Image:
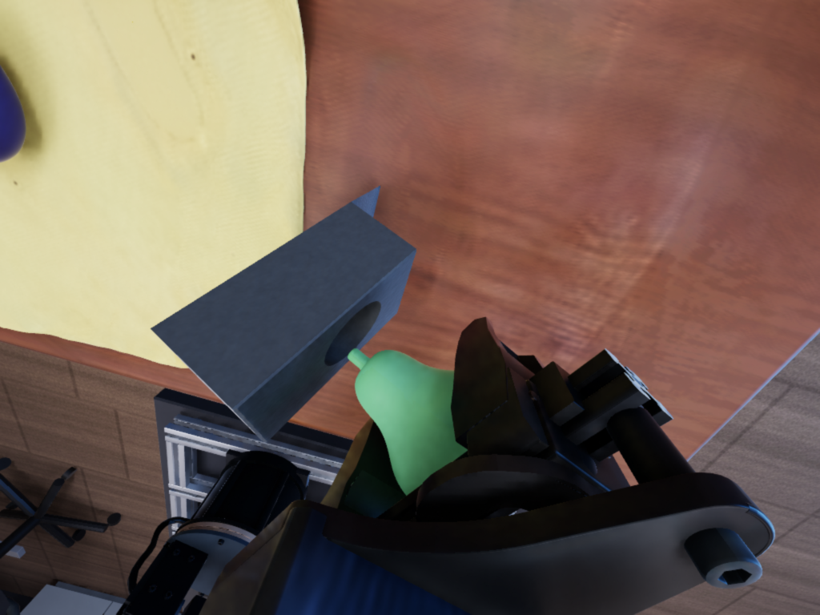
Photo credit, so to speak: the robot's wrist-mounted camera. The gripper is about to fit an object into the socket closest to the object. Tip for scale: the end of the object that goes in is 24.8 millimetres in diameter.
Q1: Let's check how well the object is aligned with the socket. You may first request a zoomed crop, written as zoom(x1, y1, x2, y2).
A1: zoom(200, 240, 460, 500)
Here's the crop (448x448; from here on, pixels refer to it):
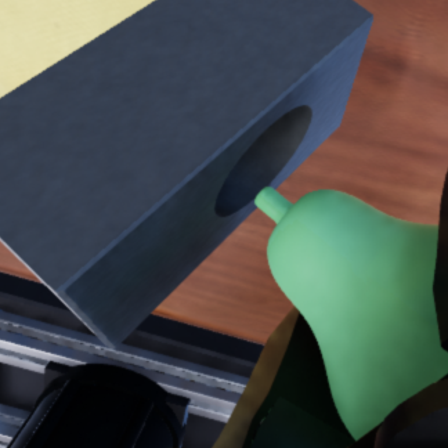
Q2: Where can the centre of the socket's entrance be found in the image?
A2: [266, 161]
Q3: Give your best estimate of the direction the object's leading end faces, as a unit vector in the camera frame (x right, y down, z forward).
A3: [-0.78, -0.60, 0.19]
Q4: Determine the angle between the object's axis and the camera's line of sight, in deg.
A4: 76 deg
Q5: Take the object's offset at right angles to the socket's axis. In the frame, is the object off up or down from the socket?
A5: down
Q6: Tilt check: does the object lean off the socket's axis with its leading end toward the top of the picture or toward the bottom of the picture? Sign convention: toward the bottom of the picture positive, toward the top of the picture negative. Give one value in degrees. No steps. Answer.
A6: 0
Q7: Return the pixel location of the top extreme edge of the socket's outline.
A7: [311, 108]
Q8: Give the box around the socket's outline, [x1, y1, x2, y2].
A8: [214, 105, 312, 217]
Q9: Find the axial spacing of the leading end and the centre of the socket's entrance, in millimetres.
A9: 4 mm
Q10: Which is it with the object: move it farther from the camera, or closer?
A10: Move it farther from the camera, 3 mm.
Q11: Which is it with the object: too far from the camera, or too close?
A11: Too close to the camera, 3 mm.
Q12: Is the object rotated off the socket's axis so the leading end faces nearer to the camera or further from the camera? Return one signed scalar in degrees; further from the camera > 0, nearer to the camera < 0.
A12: -1
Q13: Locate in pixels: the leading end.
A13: [260, 193]
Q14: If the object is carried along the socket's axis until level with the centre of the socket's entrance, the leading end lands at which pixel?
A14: [244, 179]
